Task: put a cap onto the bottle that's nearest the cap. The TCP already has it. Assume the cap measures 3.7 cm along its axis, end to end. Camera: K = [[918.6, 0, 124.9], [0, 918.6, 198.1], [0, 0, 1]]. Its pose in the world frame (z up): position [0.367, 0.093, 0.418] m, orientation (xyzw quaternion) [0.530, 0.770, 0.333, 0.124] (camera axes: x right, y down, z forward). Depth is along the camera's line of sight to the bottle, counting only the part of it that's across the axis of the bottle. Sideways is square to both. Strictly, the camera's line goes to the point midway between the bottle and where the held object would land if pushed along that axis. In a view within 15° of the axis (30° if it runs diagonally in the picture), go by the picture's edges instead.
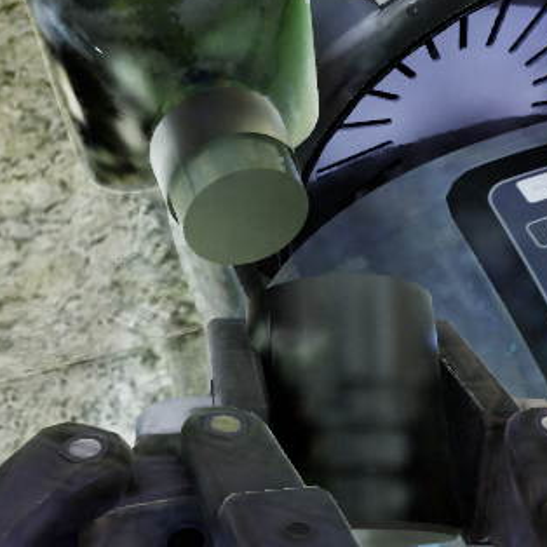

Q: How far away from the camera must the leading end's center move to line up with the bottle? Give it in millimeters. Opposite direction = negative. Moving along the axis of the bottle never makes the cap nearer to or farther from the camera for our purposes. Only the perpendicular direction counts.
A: +12
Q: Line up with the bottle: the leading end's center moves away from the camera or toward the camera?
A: away
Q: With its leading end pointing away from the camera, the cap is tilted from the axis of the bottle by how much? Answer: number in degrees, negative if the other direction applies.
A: -19
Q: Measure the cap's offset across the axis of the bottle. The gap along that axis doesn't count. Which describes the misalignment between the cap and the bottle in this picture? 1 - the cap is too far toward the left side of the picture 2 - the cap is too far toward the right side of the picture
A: 2
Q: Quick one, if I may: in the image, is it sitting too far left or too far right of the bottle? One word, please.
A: right
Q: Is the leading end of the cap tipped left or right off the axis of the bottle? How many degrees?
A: 18° right
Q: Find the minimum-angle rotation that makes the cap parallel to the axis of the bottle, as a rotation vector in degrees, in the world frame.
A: [1, -26, 0]
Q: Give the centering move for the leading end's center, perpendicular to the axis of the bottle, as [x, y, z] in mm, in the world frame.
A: [15.2, 2.7, 0.0]
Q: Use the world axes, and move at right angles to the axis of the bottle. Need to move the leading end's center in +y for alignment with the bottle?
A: yes
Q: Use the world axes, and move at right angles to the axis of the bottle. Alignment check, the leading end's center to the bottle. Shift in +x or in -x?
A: +x
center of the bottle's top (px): (246, 218)
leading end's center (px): (336, 305)
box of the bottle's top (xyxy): [182, 167, 309, 264]
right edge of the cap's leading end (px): (431, 298)
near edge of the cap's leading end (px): (315, 275)
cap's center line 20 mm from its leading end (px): (346, 424)
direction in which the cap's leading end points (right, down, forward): [0.02, -0.90, 0.43]
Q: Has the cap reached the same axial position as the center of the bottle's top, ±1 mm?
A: no
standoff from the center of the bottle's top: 40 mm
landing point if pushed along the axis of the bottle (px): (270, 161)
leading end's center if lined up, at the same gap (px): (304, 365)
